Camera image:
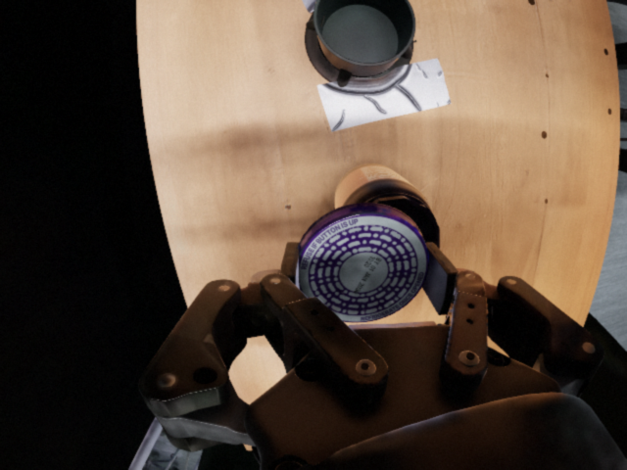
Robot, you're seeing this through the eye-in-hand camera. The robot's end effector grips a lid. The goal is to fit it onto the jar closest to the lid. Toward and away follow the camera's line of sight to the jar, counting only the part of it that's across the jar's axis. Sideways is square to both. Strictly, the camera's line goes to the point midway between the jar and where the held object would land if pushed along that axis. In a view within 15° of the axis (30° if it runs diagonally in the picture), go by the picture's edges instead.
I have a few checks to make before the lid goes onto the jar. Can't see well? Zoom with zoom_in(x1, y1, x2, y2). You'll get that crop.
zoom_in(270, 120, 530, 380)
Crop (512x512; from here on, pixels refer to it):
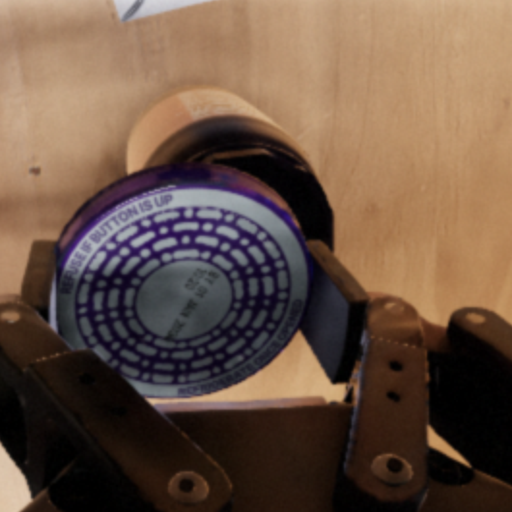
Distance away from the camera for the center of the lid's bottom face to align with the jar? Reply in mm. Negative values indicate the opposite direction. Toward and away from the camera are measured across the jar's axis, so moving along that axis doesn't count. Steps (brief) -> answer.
Leading end at [179, 282], jar at [246, 246]
Gap along the axis ≈ 34.8 mm
Pushed straight on, it lands at [169, 234]
Its miss has a component of 38.8 px toward the camera
Scale that way ≈ 2.98 px/mm
Offset = 38.8 / 2.98 = 13.0 mm
=> 13.0
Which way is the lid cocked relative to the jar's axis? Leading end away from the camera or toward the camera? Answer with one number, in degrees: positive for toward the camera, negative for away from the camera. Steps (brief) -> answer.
Leading end at [179, 282]
10 mm back along its center line: [185, 305]
If it were straight, that would be at [183, 300]
The difference has a component of 6.0 px away from the camera
At about 3.67 px/mm, that's 6.0 / 3.67 = 1.6 mm
Its tail end leans asin(1.6 / 10) = 9° that way, so its leading end points toward the camera
=> 9
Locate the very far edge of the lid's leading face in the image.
[216, 370]
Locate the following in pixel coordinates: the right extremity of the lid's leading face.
[302, 236]
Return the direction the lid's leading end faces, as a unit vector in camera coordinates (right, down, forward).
[-0.01, -0.48, 0.88]
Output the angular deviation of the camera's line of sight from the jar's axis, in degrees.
25
